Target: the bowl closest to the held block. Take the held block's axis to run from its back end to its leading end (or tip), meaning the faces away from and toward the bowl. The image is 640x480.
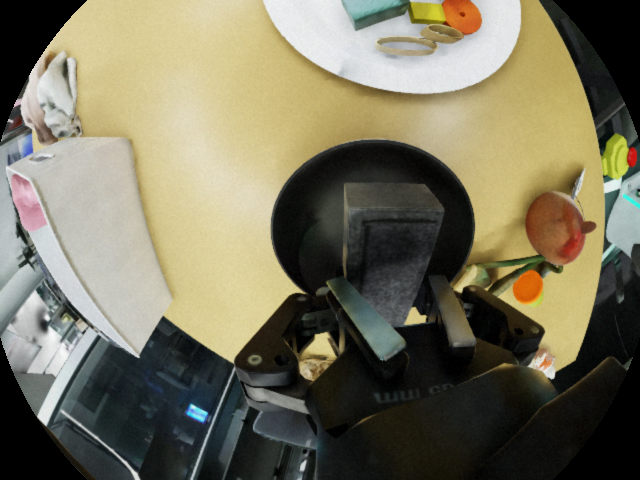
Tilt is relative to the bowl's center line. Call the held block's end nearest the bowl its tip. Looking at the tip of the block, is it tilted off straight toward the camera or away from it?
Toward

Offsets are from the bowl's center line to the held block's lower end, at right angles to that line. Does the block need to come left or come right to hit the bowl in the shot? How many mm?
Left, 2.1 mm

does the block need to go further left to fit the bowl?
yes

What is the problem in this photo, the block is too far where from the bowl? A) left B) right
B

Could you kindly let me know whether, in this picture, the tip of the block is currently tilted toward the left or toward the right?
The tip is tilted toward the left.

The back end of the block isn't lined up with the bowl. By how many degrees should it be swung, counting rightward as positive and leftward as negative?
-8.1°

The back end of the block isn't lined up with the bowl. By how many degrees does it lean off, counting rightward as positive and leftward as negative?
+8.1°
